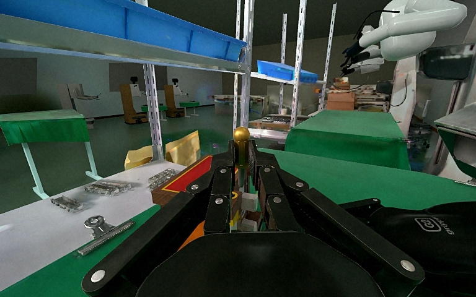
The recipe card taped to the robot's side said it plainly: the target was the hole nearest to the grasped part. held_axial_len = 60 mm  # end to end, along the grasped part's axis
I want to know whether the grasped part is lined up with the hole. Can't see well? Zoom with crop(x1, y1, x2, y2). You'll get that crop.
crop(190, 130, 290, 230)
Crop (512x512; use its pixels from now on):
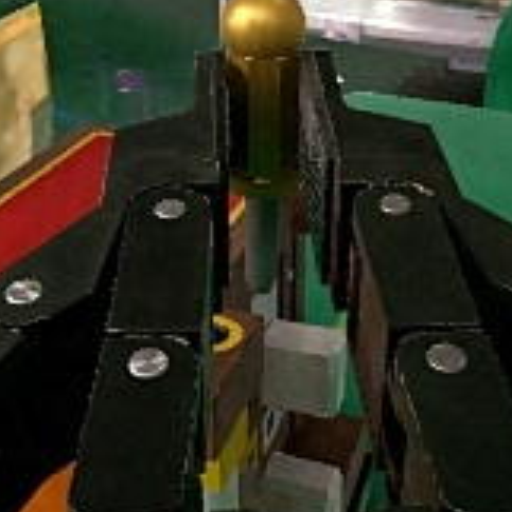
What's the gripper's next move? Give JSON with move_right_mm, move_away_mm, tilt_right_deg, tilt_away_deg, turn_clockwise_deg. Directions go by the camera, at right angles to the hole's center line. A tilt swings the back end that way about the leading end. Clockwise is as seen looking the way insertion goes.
{"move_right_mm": -9.8, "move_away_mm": 3.7, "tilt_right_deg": 0, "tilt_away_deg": 9, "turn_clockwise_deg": 0}
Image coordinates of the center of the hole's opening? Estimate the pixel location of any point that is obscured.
(209, 333)
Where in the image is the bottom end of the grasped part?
(260, 288)
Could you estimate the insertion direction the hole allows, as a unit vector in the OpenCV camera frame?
[0.00, 0.95, 0.30]
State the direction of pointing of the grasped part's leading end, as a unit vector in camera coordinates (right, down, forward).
[0.00, 0.89, 0.45]
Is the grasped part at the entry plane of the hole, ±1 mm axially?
No
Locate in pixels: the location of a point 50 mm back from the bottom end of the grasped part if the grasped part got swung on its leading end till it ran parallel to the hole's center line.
(261, 27)
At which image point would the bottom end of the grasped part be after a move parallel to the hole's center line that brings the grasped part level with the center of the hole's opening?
(260, 343)
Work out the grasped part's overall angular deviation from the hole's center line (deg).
9 degrees
